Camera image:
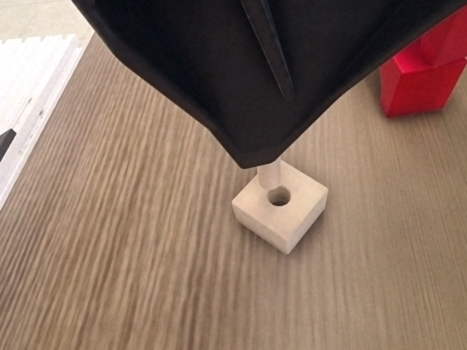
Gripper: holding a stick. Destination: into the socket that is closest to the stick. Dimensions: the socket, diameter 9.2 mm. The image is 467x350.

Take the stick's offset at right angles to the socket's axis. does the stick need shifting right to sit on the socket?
yes
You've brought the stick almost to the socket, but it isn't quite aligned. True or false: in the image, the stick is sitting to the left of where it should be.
True
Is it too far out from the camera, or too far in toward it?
Too far out from the camera, 3 mm.
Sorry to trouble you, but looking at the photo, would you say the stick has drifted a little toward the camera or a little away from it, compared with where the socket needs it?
away
